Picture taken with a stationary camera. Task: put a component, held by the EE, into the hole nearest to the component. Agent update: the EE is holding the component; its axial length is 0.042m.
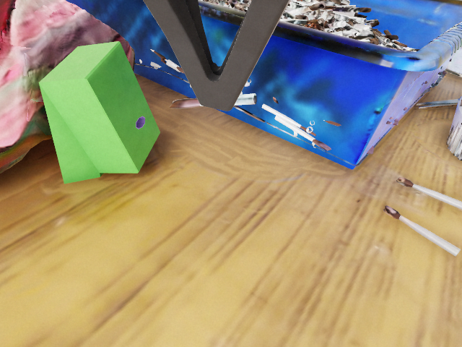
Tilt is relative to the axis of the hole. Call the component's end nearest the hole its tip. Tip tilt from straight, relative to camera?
5° away from the camera.
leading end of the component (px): (170, 104)
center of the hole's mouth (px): (140, 122)
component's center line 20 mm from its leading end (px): (209, 101)
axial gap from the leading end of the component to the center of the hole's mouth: 16.8 mm
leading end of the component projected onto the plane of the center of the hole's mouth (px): (139, 106)
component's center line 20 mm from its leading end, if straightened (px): (210, 101)
